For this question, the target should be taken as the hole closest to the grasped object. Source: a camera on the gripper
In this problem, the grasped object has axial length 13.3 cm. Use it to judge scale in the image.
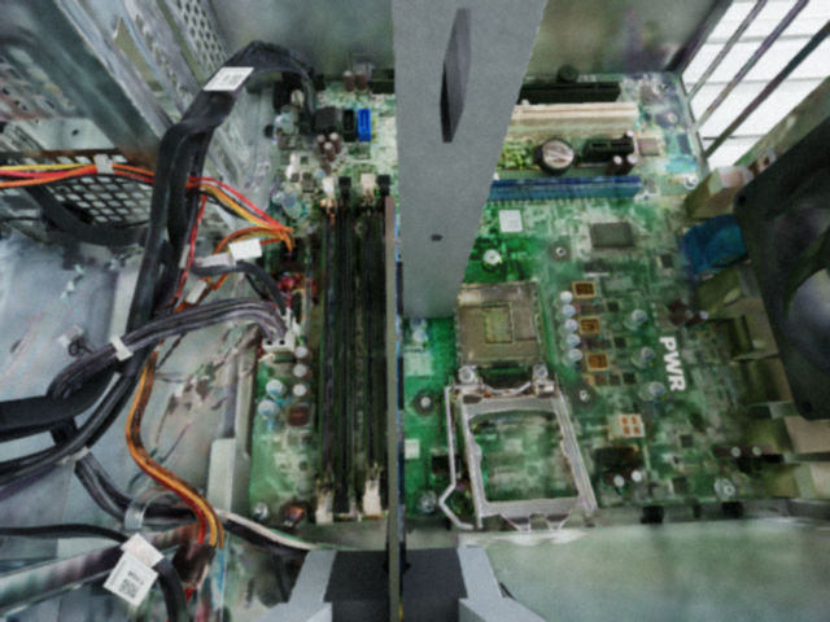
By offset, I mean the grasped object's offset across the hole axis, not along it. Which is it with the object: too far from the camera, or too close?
Too close to the camera, 1.9 mm.
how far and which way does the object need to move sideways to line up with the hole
12.4 mm right
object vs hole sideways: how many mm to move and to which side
12.4 mm, right
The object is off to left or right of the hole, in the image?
Left
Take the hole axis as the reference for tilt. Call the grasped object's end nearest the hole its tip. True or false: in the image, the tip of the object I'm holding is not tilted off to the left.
True
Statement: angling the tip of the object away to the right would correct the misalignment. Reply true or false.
false
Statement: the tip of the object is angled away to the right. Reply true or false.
true
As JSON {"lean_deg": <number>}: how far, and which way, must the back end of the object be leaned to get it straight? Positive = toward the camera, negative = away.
{"lean_deg": 19}
